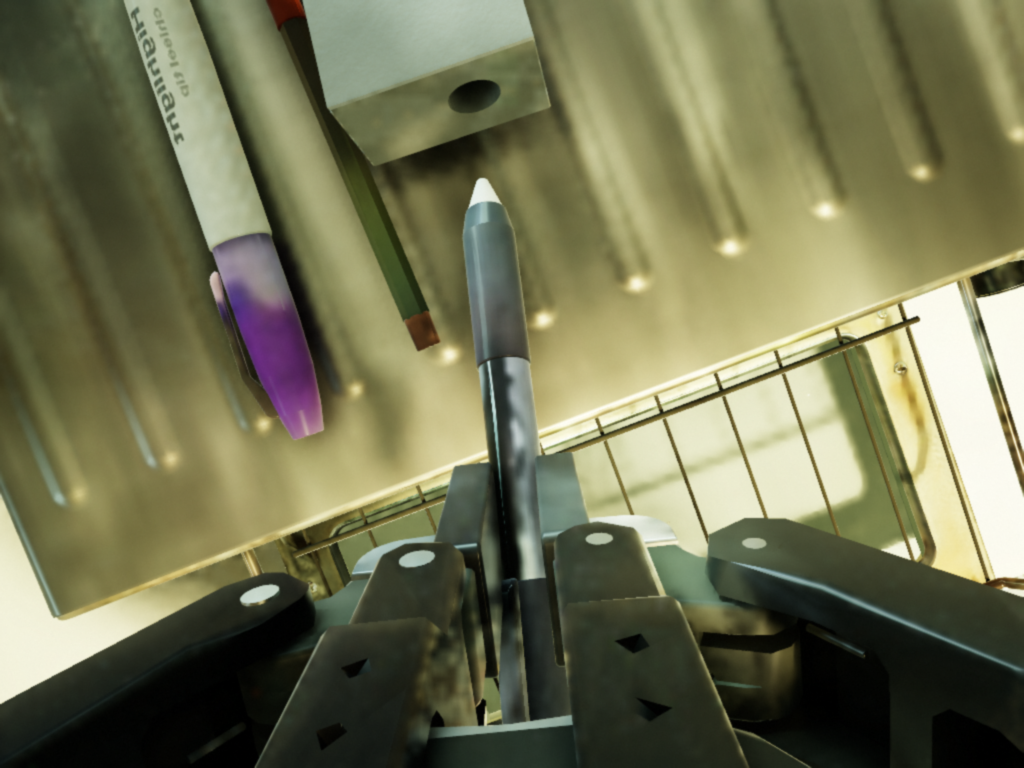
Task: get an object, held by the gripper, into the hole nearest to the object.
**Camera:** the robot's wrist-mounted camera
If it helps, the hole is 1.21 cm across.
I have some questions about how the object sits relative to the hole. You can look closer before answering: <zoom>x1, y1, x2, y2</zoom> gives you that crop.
<zoom>340, 50, 670, 380</zoom>
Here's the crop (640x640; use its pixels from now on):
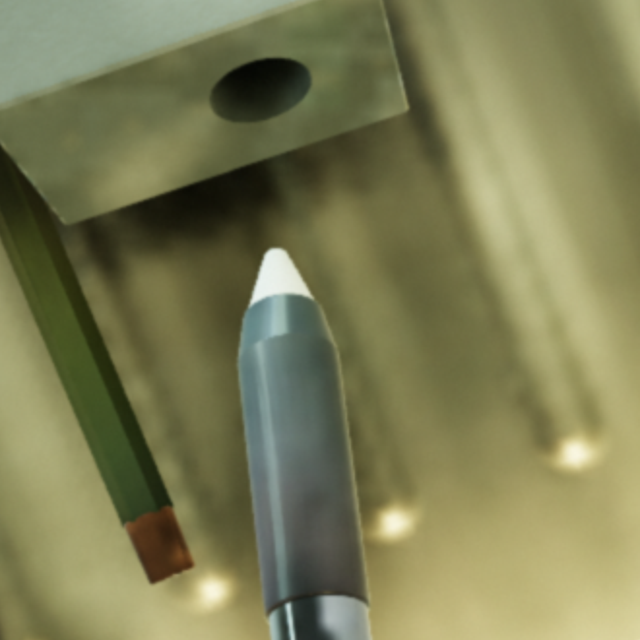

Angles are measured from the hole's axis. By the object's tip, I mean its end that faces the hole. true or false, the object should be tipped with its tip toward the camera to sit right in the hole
true

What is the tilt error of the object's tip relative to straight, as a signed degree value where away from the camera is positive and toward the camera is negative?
+9°

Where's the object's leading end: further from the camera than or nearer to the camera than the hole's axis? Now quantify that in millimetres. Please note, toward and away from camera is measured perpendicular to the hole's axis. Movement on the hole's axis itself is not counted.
0 mm

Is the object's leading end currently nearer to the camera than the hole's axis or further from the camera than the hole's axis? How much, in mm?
0 mm

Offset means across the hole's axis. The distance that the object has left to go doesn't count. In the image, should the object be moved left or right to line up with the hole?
Right

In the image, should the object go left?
No

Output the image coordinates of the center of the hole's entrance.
[260, 91]

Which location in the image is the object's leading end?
[275, 253]

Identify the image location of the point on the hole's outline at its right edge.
[311, 76]

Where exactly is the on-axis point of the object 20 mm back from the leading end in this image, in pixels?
[294, 409]

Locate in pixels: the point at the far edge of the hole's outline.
[267, 119]

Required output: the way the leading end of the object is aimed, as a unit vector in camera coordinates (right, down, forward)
[-0.11, -0.93, 0.34]

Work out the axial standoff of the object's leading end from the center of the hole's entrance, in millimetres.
20 mm

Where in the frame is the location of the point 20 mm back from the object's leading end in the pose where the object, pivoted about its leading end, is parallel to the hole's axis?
[319, 415]

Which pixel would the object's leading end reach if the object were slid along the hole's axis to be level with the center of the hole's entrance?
[234, 101]

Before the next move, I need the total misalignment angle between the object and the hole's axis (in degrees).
11°
